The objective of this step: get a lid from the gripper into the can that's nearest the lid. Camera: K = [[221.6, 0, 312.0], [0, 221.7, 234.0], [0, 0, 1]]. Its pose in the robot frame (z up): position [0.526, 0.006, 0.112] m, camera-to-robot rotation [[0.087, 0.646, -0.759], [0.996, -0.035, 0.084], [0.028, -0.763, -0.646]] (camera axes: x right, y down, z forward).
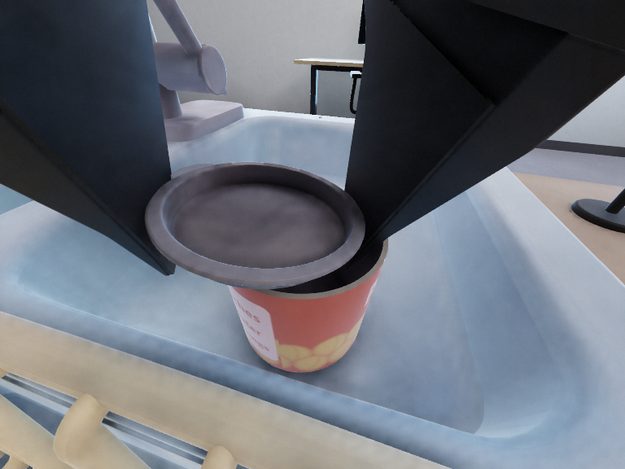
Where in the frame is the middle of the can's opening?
(302, 228)
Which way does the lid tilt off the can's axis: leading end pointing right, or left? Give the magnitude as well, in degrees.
left, 8°
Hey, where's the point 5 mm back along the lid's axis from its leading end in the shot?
(266, 210)
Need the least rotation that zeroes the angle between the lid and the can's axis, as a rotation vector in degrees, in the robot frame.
[8, 1, 0]
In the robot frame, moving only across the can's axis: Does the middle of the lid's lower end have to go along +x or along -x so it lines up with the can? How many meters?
-x, 0.0014 m
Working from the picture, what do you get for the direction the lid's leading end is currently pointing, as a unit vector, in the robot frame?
[0.02, -0.14, -0.99]
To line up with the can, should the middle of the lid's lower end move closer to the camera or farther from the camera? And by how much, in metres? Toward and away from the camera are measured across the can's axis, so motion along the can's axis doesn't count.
farther, 0.0007 m
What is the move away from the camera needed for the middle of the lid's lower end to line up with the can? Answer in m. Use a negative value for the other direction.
0.0007
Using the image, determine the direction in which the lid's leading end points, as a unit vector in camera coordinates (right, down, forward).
[-0.17, 0.77, 0.61]
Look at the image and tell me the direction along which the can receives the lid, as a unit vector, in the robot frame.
[0.00, 0.00, -1.00]
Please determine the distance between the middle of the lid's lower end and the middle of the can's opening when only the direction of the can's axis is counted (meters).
0.0044 m
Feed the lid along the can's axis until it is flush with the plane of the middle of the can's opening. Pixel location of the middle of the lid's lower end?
(267, 232)
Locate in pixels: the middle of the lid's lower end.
(265, 222)
